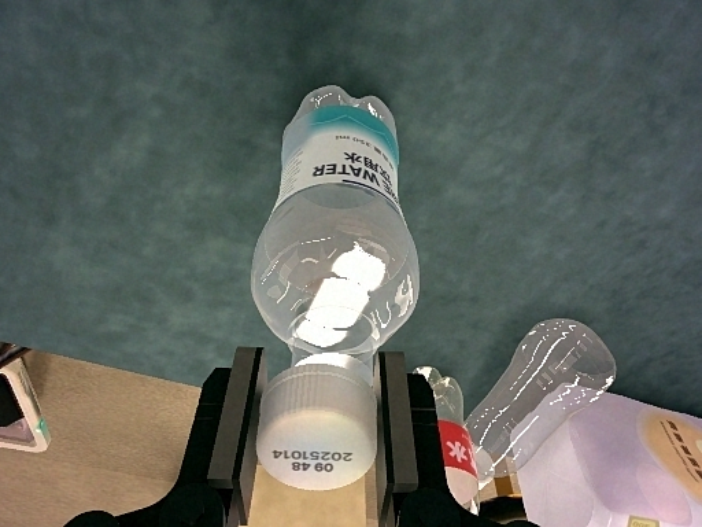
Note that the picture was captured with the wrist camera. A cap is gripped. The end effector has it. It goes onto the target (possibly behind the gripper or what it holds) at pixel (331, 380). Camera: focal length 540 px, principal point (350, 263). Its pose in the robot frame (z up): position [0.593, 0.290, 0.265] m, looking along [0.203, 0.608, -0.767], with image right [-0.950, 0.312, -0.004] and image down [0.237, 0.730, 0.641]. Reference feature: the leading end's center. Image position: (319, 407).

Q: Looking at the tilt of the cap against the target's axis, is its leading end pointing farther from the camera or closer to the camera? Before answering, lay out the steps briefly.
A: Leading end at (319, 407)
10 mm back along its center line: (317, 437)
If it were straight, that would be at (317, 441)
The difference has a component of 3.6 px closer to the camera
At about 2.27 px/mm, that's 3.6 / 2.27 = 1.6 mm
Its rear end leans asin(1.6 / 10) = 9° that way, so its leading end points farther from the camera
=> farther

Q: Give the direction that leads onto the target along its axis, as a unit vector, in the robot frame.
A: [0.00, 0.00, -1.00]

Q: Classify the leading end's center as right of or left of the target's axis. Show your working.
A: Leading end at (319, 407), target at (331, 380)
Gap along the axis ≈ 17.1 mm
Pushed straight on, it lands at (322, 356)
Its miss has a component of 10.6 px left
Scale that way ≈ 3.43 px/mm
Offset = 10.6 / 3.43 = 3.1 mm
=> left

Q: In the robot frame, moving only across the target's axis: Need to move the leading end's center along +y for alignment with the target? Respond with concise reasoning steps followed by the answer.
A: Move right ≈ 3.1 mm, along [-0.93, 0.37, 0.00]
Move farther from the camera ≈ 10.7 mm, along [0.37, 0.93, 0.00]
y: 3.1 × 0.37 + 10.7 × 0.93 = 11.1 mm
=> yes

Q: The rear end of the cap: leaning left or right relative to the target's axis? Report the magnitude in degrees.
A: 0°

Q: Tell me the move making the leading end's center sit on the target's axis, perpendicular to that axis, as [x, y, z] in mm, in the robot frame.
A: [1.1, 11.1, 0.0]

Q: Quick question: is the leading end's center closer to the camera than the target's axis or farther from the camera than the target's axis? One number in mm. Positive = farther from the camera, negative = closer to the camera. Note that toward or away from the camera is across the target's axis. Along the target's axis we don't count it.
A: -10.7
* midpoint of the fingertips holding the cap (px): (319, 388)
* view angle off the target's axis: 52°
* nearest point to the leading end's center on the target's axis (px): (329, 430)
